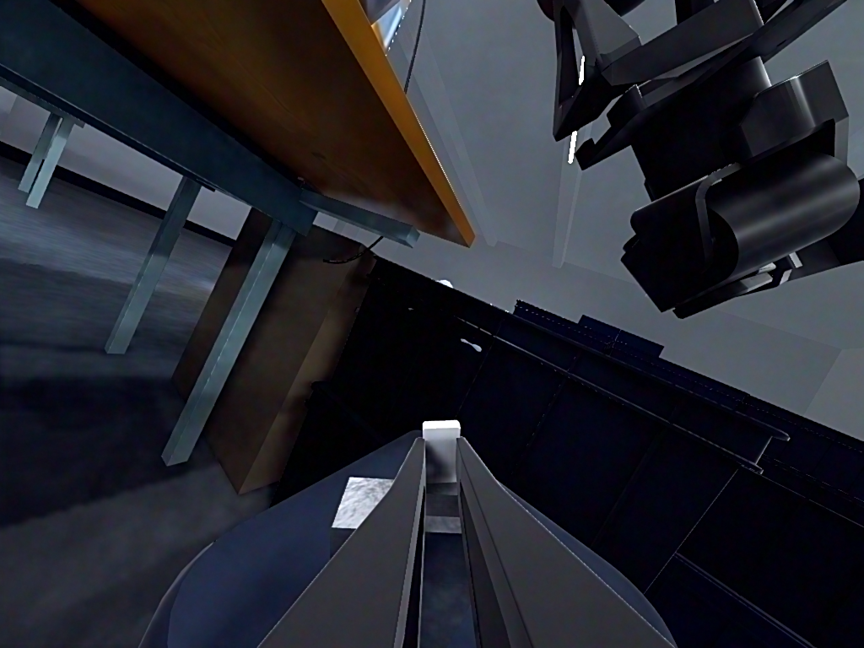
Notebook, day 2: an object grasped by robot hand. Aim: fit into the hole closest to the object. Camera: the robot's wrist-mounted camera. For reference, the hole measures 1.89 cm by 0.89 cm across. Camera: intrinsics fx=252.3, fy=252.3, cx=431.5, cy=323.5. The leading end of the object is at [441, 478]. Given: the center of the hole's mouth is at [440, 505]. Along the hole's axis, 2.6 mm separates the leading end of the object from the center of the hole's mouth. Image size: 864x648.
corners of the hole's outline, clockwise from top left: [416, 493], [463, 495], [467, 517], [415, 515]
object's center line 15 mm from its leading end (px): [441, 450]
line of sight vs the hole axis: 40 degrees
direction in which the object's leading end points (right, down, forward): [0.02, 0.94, 0.34]
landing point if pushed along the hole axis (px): [440, 483]
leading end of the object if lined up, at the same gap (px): [441, 499]

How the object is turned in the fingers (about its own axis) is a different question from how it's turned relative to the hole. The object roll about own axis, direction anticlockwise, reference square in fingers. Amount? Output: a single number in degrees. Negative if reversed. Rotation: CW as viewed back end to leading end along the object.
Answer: 1

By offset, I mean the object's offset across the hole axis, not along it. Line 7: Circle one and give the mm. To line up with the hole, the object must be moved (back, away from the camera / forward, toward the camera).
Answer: Forward, toward the camera, 9.6 mm

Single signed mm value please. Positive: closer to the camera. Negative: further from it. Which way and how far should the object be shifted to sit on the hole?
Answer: 9.6

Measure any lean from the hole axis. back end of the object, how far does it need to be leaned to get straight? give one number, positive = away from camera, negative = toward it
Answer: +6°

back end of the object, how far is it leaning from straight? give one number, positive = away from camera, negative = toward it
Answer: -6°
